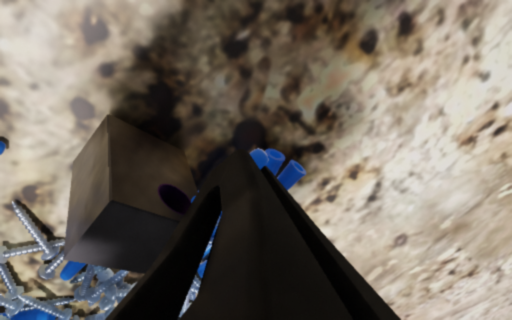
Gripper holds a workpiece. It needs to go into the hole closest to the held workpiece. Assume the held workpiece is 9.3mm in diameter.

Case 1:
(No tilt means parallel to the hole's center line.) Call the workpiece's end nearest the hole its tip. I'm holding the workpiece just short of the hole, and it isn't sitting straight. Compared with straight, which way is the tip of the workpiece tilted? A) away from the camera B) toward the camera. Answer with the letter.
A

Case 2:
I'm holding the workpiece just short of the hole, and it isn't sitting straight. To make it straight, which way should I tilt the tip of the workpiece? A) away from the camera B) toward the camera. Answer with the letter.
B

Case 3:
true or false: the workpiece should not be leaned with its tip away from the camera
true

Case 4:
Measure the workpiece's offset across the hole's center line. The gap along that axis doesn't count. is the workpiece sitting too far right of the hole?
yes

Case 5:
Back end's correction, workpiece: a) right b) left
b

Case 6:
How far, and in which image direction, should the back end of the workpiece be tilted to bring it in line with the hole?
5° to the left

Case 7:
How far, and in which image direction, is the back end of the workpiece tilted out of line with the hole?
5° to the right
